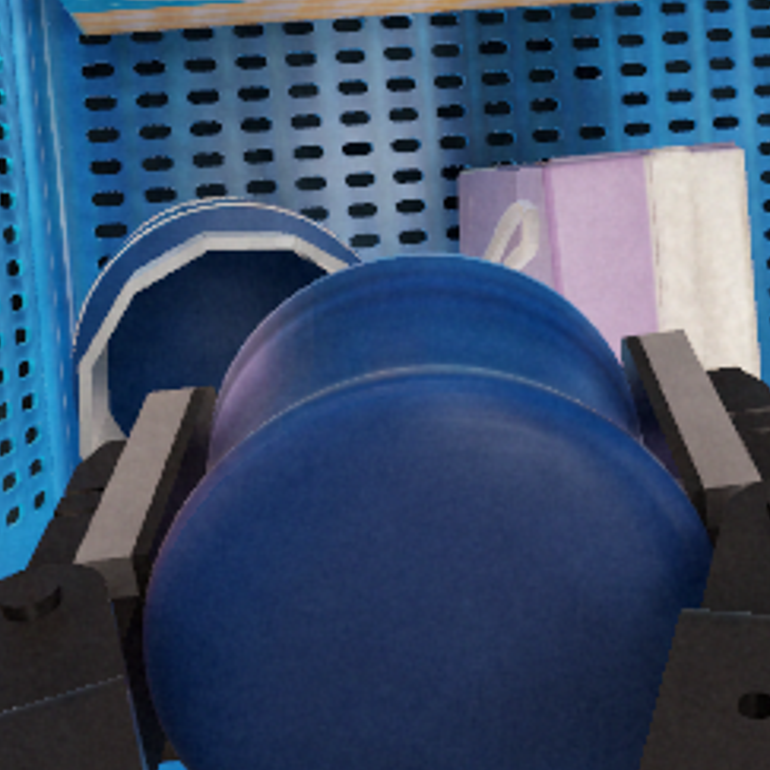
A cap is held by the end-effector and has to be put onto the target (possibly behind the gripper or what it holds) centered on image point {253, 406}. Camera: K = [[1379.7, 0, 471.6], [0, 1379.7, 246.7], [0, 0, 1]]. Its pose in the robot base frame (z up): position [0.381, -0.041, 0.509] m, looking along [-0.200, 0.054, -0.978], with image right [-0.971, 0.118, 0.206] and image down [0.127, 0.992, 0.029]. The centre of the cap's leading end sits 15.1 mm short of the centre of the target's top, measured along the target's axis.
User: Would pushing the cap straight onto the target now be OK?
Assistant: Not yet. Swing the cap's back end 8 degrees right and 17 degrees up in the image, pivoting on its leading end. Move the cap 18.0 mm left and 3.7 mm up in the image. Then push it straight on.
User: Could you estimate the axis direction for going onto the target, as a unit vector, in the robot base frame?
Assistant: [0.00, 0.00, -1.00]
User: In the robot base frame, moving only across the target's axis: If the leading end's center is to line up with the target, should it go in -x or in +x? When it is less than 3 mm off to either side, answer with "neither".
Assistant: +x
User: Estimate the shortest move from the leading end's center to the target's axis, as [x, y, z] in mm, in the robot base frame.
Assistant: [17.4, -5.9, 0.0]
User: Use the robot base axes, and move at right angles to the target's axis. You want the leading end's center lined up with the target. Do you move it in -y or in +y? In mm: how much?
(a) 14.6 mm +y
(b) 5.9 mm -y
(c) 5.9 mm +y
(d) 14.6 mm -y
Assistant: b
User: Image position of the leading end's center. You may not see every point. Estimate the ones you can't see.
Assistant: [426, 454]
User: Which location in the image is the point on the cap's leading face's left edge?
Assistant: [209, 449]
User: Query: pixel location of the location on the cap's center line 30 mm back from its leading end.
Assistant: [435, 611]
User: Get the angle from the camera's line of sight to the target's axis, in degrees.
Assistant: 9 degrees
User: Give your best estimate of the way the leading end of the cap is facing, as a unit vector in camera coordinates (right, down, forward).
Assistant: [-0.06, -0.32, 0.95]
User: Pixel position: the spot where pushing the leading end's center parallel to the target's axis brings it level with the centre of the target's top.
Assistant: [404, 432]
